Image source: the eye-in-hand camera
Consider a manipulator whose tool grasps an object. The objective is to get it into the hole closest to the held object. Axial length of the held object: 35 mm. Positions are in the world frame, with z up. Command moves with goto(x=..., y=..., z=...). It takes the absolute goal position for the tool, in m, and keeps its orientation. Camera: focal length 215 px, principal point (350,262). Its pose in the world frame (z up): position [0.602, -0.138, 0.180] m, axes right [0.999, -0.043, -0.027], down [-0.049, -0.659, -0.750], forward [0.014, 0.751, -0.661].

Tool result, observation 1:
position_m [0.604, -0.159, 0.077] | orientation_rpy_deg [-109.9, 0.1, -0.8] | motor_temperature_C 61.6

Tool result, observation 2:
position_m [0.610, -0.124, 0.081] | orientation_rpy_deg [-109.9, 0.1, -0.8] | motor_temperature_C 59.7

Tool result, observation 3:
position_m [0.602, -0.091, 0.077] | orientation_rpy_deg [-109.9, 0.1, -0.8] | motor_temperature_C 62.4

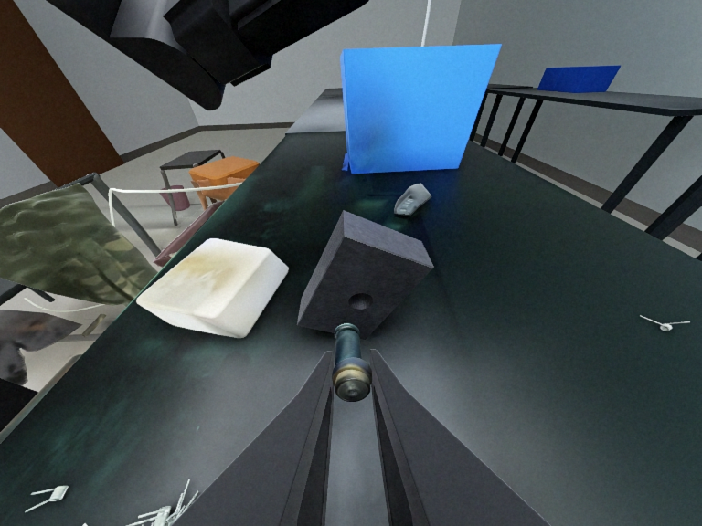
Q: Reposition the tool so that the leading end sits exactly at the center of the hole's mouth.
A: goto(x=0.612, y=-0.069, z=0.076)
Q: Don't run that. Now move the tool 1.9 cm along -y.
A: goto(x=0.602, y=-0.110, z=0.077)
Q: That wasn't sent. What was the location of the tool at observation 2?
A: [0.610, -0.124, 0.081]
